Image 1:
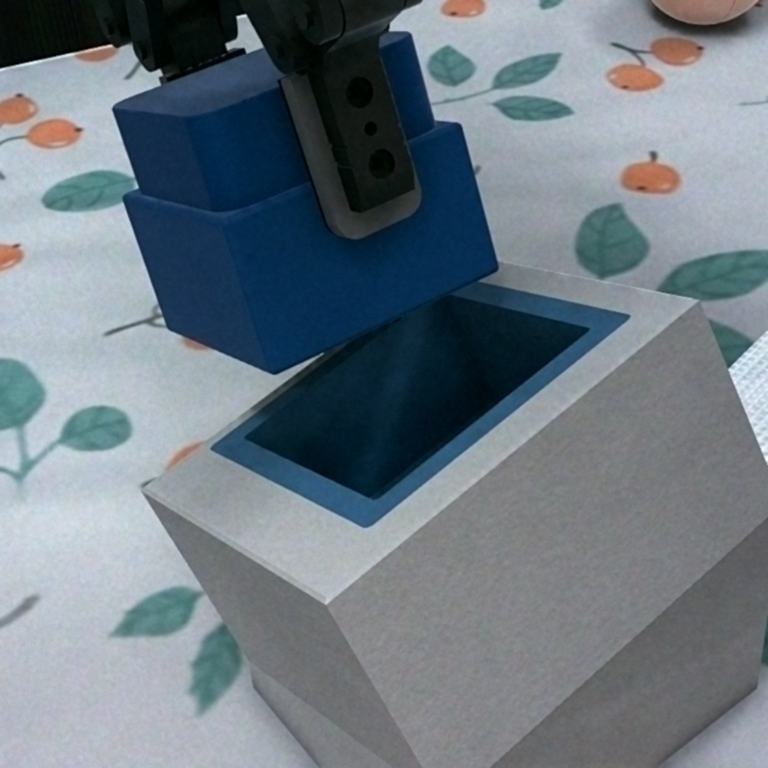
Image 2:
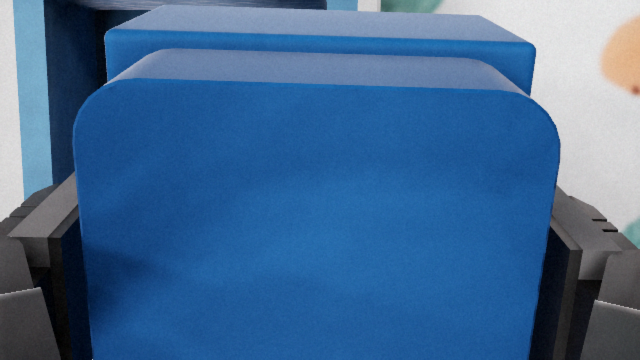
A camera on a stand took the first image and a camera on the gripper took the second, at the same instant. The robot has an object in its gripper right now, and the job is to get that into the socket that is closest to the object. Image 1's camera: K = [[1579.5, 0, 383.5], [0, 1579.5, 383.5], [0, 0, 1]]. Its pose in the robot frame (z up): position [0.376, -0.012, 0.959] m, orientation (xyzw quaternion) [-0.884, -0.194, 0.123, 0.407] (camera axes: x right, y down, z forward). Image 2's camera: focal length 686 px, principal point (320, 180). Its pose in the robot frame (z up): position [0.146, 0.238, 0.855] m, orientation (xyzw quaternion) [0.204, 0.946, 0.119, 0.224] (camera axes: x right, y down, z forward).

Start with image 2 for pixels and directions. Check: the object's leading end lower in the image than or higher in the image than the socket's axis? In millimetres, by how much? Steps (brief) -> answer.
Leading end at (317, 162), socket at (187, 137)
Gap along the axis ≈ 16.0 mm
Pushed straight in, it lands at (317, 154)
Its miss has a component of 16.4 px toward the bottom of the picture
Scale that way ≈ 4.28 px/mm
Offset = 16.4 / 4.28 = 3.8 mm
Answer: lower, 3.8 mm
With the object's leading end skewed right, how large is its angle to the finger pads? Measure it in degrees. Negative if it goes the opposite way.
1
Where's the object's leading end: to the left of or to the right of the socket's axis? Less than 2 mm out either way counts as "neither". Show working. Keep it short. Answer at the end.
Leading end at (317, 162), socket at (187, 137)
Gap along the axis ≈ 16.0 mm
Pushed straight in, it lands at (317, 154)
Its miss has a component of 129.6 px right
Scale that way ≈ 4.3 px/mm
Offset = 129.6 / 4.3 = 30.1 mm
Answer: right
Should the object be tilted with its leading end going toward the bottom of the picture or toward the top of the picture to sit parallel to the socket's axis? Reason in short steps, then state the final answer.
Leading end at (317, 162)
50 mm back along its center line: (313, 274)
If it were straight, that would be at (314, 208)
The difference has a component of 68.5 px toward the bottom of the picture
At about 6.98 px/mm, that's 68.5 / 6.98 = 9.8 mm
Its rear end leans asin(9.8 / 50) = 11° that way, so its leading end points toward the top of the picture
Answer: down
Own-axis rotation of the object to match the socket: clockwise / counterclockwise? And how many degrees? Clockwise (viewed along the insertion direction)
counterclockwise, 1°
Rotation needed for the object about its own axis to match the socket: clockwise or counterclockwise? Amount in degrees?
counterclockwise, 1°
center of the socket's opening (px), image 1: (409, 385)
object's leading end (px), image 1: (328, 302)
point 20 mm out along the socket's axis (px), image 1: (372, 315)
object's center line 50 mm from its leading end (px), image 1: (268, 107)
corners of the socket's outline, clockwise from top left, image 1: (242, 437), (436, 291), (592, 328), (375, 501)
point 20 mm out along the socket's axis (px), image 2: (168, 146)
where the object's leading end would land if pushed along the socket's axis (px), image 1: (356, 355)
